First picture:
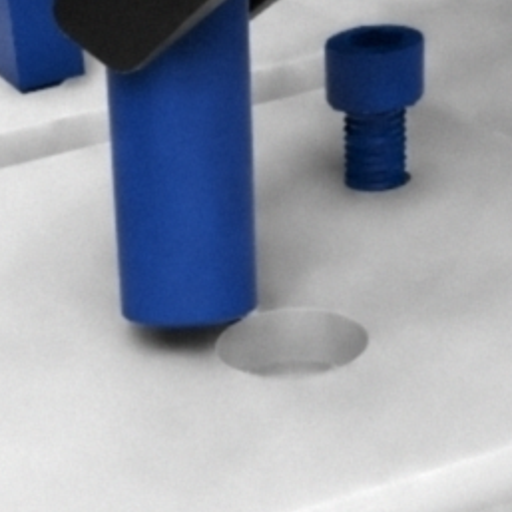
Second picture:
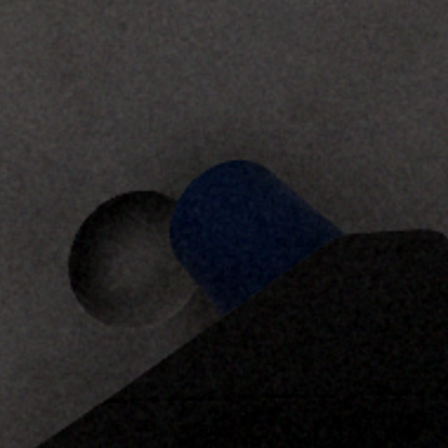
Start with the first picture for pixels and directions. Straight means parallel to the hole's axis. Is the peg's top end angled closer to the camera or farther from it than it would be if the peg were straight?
It's angled farther from the camera.
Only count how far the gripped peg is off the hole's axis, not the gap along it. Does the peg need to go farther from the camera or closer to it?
Closer to the camera, by 2.6 mm.
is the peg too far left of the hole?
yes
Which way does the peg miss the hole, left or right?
left
